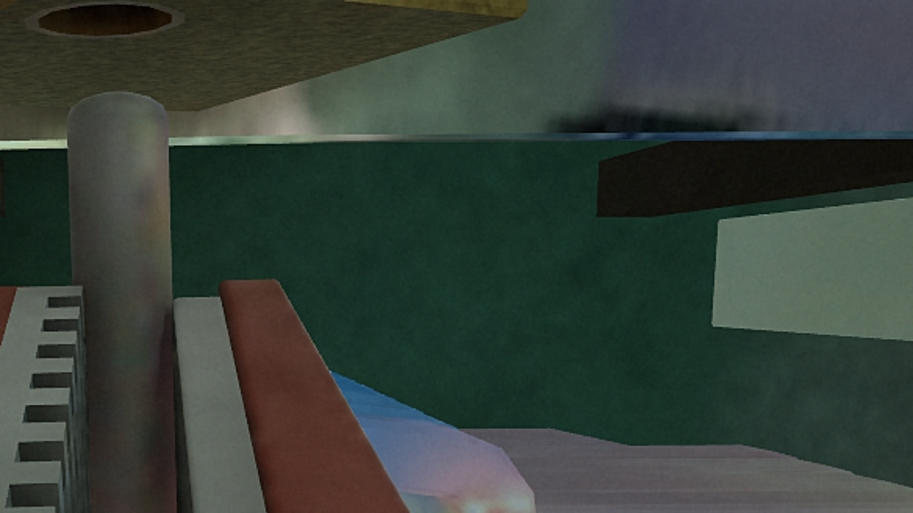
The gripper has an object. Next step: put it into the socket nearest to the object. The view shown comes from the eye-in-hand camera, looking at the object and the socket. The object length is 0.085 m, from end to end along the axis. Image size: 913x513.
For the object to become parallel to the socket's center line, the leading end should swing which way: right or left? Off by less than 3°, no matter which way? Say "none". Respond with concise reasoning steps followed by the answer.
Leading end at [115, 92]
20 mm back along its center line: [133, 410]
If it were straight, that would be at [135, 414]
The difference has a component of 2.3 px left
At about 15.42 px/mm, that's 2.3 / 15.42 = 0.1 mm
Its back end leans asin(0.1 / 20) = 0° that way
Final answer: none

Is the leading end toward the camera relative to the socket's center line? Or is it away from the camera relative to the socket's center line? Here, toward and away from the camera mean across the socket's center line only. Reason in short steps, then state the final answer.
Leading end at [115, 92], socket at [105, 21]
Gap along the axis ≈ 5.0 mm
Pushed straight in, it lands at [110, 7]
Its miss has a component of 13.6 px toward the camera
Scale that way ≈ 3.74 px/mm
Offset = 13.6 / 3.74 = 3.6 mm
Final answer: Toward

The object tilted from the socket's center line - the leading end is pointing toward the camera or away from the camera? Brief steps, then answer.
Leading end at [115, 92]
20 mm back along its center line: [133, 410]
If it were straight, that would be at [135, 414]
The difference has a component of 2.9 px away from the camera
At about 1.67 px/mm, that's 2.9 / 1.67 = 1.7 mm
Its back end leans asin(1.7 / 20) = 5° that way, so its leading end points toward the camera
Final answer: Toward

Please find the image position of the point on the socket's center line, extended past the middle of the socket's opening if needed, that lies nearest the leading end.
[110, 101]

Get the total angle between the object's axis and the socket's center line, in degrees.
5°
